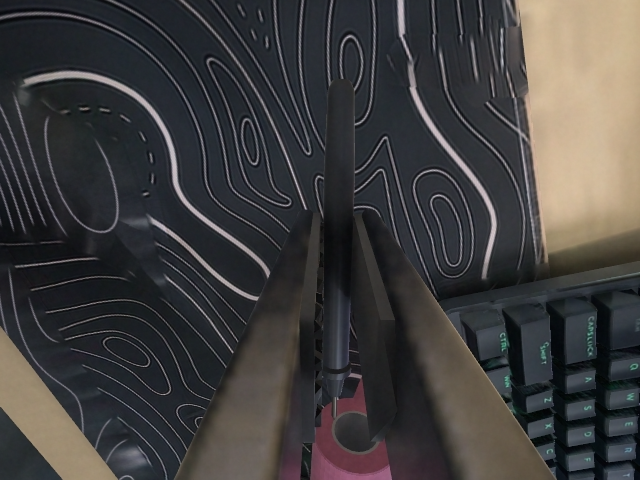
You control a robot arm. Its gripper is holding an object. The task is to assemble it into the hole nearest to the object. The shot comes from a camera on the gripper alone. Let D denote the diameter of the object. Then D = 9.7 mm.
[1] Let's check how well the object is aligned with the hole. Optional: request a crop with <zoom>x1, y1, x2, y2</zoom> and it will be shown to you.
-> <zoom>150, 250, 380, 480</zoom>
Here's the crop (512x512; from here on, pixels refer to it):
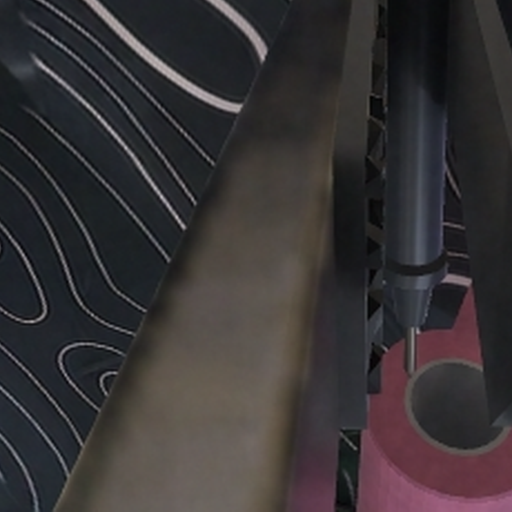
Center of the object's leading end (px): (409, 379)
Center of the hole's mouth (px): (458, 403)
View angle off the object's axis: 48.6 deg
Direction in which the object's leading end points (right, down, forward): [-0.01, 0.98, 0.21]
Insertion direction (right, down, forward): [-0.05, 0.94, 0.33]

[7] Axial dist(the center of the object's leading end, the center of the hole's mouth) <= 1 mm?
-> No
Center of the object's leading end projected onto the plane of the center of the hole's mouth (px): (403, 446)
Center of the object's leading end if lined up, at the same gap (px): (466, 339)

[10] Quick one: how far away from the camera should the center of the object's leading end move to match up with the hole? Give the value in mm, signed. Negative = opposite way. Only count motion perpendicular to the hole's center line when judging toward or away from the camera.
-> 9

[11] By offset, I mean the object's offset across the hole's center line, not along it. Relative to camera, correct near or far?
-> Far

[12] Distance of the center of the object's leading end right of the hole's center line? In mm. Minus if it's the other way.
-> -8

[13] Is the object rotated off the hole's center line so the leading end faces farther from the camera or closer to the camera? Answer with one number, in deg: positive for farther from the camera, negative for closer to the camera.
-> -6.7

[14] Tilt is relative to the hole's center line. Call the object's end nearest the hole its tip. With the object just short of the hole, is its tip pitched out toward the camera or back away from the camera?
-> Out toward the camera

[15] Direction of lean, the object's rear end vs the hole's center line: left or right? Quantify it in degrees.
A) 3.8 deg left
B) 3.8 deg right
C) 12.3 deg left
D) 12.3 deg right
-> A

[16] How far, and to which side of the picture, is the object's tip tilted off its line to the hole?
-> 3.8° to the right
